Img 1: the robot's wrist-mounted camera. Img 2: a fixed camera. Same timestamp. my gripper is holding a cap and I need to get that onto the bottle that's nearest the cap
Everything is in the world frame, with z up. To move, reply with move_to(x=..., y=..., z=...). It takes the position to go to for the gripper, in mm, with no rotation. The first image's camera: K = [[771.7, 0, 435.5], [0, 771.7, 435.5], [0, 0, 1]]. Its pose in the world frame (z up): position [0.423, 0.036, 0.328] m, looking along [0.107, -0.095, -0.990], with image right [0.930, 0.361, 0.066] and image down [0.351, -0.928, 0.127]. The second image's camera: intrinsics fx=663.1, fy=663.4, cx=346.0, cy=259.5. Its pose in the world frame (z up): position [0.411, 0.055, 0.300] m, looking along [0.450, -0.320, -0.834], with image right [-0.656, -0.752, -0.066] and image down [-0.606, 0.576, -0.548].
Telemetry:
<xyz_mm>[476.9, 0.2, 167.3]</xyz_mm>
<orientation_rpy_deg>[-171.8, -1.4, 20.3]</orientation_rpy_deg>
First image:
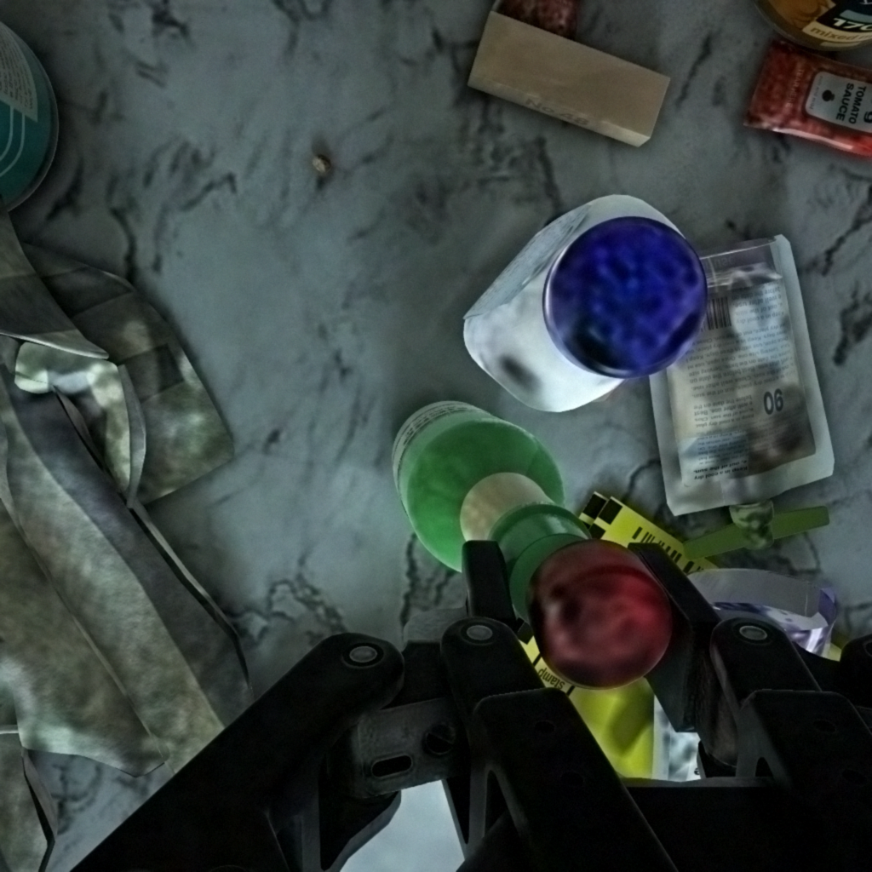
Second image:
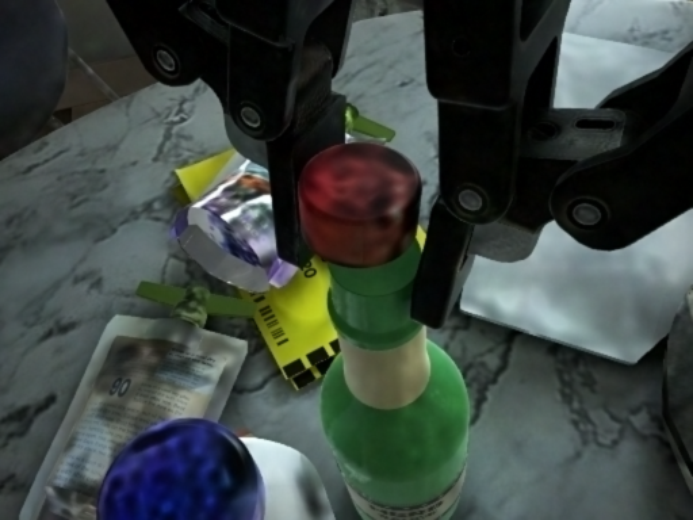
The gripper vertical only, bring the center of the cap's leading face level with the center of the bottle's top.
move_to(x=476.9, y=0.2, z=155.9)
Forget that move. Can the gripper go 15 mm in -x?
move_to(x=461.9, y=0.2, z=167.3)
